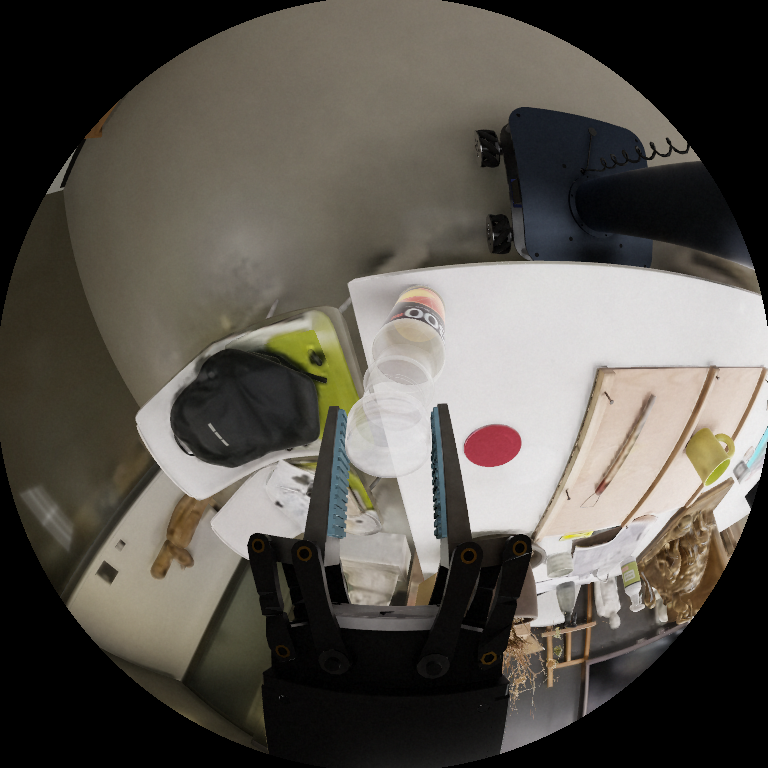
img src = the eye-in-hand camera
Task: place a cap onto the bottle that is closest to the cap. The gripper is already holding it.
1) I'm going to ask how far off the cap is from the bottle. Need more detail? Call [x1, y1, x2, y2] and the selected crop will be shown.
[310, 340, 450, 480]
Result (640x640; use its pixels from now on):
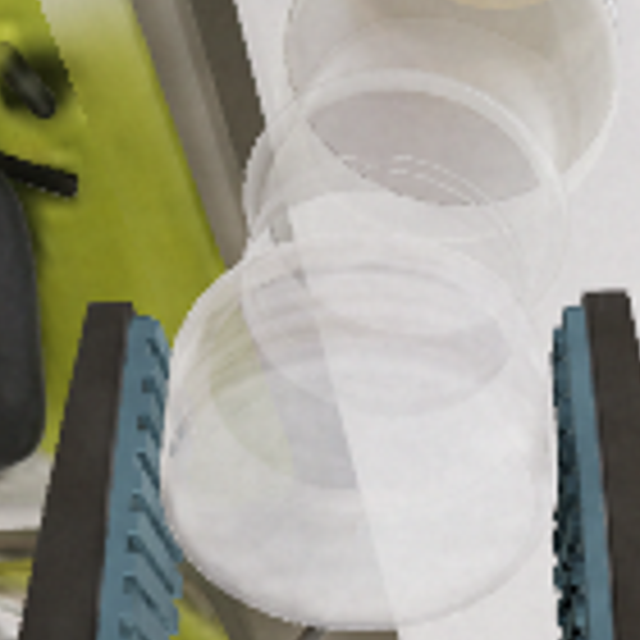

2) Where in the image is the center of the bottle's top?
(381, 295)

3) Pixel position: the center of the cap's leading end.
(360, 383)

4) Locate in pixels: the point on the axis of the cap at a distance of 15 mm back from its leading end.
(359, 477)

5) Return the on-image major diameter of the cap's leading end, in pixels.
378 px

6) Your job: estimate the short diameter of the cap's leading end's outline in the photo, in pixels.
290 px

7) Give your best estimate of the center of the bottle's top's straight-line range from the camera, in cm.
14.1 cm

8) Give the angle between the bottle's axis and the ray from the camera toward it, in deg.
38.1 degrees

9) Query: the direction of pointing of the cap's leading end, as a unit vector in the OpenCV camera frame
[0.02, -0.52, 0.85]

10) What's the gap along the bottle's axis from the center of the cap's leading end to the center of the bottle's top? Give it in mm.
10.0 mm

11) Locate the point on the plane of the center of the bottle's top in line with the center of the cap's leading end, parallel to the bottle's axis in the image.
(377, 329)

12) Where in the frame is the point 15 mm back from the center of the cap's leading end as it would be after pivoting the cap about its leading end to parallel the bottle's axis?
(331, 477)

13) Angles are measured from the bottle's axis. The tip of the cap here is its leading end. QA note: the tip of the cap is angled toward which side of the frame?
Left

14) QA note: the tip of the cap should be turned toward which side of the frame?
Right

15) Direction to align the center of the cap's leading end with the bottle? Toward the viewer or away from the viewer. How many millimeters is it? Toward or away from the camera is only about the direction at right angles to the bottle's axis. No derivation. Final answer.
Toward, 5.0 mm

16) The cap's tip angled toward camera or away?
away

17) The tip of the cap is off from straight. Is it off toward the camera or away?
away
